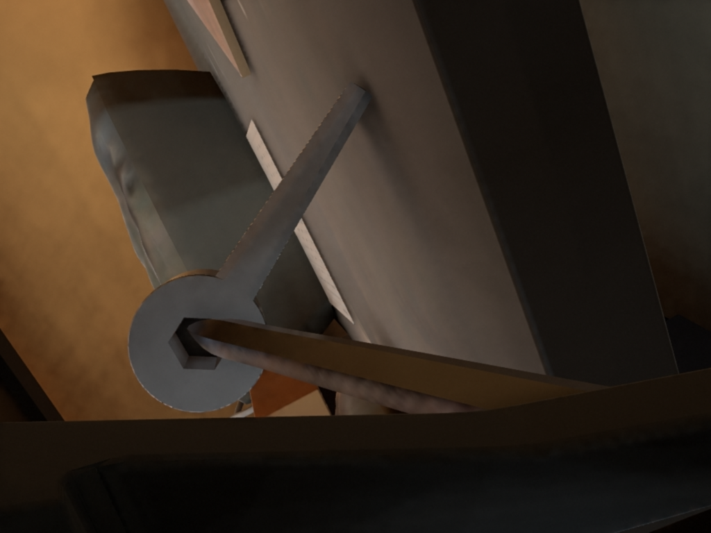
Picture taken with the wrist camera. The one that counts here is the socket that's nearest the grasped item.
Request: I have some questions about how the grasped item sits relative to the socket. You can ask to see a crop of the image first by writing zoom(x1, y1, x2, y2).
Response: zoom(90, 210, 280, 400)
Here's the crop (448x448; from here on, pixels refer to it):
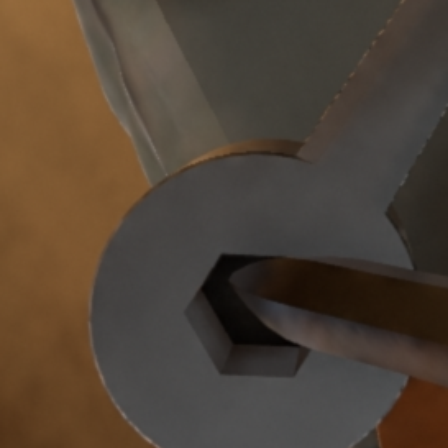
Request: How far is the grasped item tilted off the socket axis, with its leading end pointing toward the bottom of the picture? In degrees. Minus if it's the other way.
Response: +1
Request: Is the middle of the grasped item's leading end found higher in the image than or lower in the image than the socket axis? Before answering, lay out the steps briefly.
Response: Leading end at (236,280), socket at (257,315)
Gap along the axis ≈ 12.2 mm
Pushed straight in, it lands at (244,265)
Its miss has a component of 50.4 px toward the top of the picture
Scale that way ≈ 9.77 px/mm
Offset = 50.4 / 9.77 = 5.2 mm
Final answer: higher
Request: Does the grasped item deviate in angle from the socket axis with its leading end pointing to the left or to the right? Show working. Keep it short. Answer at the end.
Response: Leading end at (236,280)
30 mm back along its center line: (366,310)
If it were straight, that would be at (212,325)
The difference has a component of 153.5 px to the right
At about 12.71 px/mm, that's 153.5 / 12.71 = 12.1 mm
Its rear end leans asin(12.1 / 30) = 24° that way, so its leading end points to the left
Final answer: left
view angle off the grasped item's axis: 21 deg
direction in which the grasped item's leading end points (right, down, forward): [-0.53, -0.01, 0.84]
